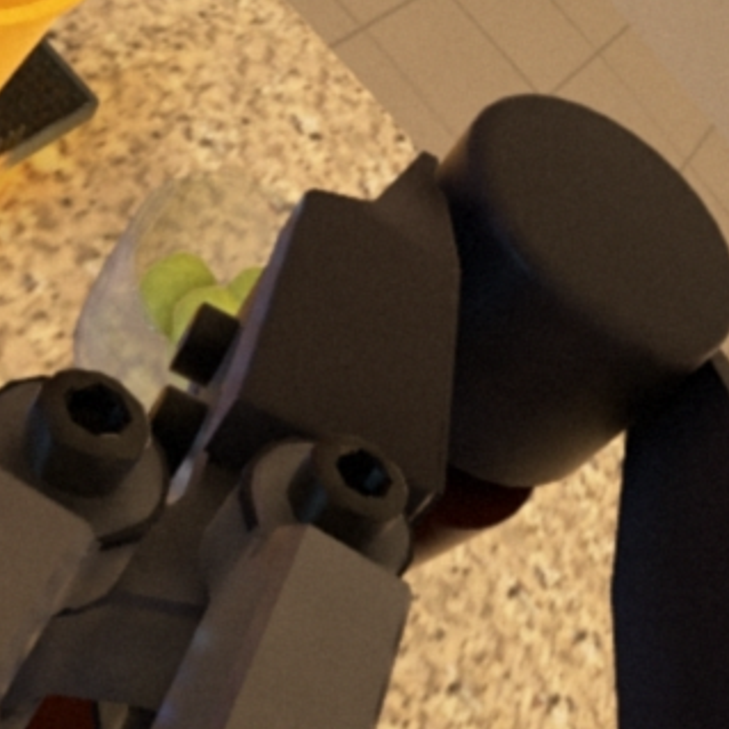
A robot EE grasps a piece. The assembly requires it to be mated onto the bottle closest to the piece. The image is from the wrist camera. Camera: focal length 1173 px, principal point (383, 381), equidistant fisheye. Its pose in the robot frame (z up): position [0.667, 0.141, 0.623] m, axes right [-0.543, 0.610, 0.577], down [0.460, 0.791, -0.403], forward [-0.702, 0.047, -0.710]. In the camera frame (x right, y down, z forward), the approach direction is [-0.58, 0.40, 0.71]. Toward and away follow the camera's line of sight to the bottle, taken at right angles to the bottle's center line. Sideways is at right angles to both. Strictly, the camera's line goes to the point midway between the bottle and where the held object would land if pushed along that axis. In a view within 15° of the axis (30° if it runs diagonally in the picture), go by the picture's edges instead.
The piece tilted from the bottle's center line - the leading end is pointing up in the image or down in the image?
down

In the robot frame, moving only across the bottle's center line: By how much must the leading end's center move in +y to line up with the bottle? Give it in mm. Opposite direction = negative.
+1.3

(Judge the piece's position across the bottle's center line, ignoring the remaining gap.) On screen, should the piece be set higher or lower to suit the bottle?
lower

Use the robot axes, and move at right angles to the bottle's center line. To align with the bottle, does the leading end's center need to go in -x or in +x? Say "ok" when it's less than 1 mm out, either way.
+x

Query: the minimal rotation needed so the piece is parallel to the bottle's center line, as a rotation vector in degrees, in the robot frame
[-10, 1, 0]

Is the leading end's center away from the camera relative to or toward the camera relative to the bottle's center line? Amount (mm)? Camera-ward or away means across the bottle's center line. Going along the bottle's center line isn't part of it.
away, 4.3 mm

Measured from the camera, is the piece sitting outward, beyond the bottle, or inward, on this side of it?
Outward

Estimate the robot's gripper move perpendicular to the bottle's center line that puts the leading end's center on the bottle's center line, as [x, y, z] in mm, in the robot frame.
[4.5, 1.3, 0.0]

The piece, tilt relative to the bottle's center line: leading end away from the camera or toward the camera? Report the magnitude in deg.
0 degrees

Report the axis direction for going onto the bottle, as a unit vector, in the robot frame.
[0.00, 0.00, -1.00]

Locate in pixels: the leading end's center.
(480, 356)

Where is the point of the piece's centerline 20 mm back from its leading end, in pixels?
(593, 236)

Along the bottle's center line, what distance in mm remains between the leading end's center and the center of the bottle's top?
3.2 mm

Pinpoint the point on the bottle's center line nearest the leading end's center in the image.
(467, 386)

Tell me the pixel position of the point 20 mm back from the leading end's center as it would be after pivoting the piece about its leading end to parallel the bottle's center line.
(616, 266)
